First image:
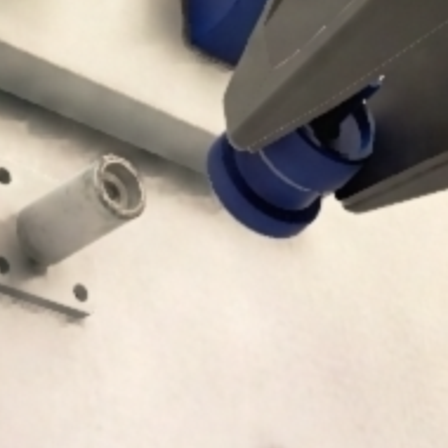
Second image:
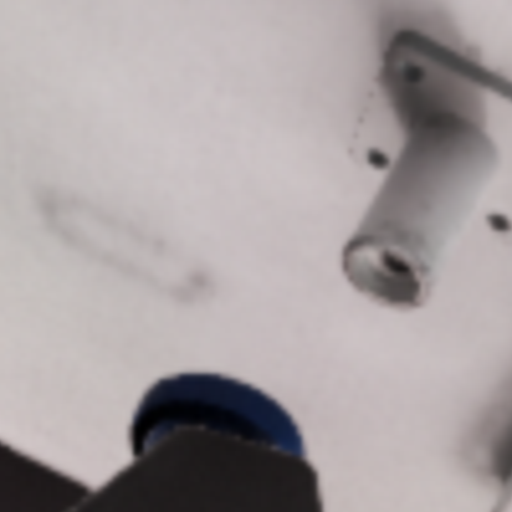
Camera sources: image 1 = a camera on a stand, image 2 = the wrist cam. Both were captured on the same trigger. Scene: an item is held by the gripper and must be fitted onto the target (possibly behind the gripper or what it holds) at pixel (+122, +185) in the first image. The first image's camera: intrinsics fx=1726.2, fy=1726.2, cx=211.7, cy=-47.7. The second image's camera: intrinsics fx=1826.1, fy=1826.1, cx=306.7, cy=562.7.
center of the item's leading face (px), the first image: [256, 187]
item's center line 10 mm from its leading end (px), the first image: [306, 137]
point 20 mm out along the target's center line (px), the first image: [236, 115]
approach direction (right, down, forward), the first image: [-0.68, 0.47, 0.56]
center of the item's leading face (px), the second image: [223, 430]
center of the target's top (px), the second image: [385, 277]
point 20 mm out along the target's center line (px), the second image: [282, 463]
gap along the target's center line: 16.7 mm
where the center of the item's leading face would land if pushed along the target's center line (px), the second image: [308, 281]
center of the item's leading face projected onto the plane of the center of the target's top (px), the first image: [159, 243]

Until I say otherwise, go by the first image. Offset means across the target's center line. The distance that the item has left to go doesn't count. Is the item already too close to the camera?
No

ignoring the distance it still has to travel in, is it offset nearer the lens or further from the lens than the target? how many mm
further from the lens, 0.7 mm

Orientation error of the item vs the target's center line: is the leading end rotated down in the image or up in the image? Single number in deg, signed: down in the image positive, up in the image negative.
12

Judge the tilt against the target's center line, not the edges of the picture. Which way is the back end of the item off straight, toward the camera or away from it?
Toward the camera, by 3°.

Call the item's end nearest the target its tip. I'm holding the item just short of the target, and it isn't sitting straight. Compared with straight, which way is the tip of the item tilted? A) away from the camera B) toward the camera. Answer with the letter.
A

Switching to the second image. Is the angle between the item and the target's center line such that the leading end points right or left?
left
